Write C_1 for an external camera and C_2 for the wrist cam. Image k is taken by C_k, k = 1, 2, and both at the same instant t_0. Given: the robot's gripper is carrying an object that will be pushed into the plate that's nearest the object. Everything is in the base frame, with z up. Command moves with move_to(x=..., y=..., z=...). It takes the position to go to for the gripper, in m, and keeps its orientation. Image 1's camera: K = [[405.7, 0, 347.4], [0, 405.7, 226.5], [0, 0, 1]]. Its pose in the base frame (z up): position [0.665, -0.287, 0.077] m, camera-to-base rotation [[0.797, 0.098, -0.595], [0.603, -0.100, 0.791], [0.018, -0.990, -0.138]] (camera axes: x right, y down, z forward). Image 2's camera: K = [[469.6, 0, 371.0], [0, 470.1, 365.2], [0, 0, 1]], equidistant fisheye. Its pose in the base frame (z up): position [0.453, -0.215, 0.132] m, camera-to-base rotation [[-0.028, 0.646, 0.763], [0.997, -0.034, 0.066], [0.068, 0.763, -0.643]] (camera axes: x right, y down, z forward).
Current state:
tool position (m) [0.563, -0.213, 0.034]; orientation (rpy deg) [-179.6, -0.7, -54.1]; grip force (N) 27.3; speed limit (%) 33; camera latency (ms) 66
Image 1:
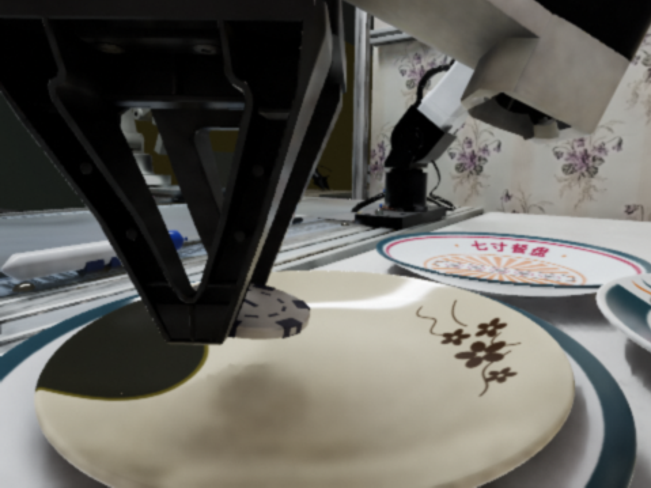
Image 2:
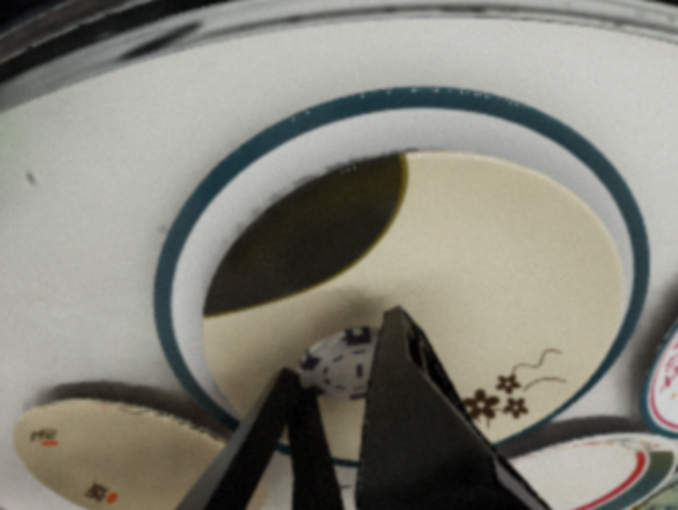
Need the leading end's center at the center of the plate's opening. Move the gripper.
move_to(x=0.571, y=-0.189, z=0.025)
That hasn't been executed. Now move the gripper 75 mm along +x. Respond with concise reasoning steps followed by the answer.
Now at [0.563, -0.213, 0.034]
Move by [0.075, 0.000, 0.000]
x: 0.563 + 0.075 = 0.638
y: -0.213 + 0.000 = -0.213
z: 0.034 + 0.000 = 0.034
Answer: move_to(x=0.638, y=-0.213, z=0.034)
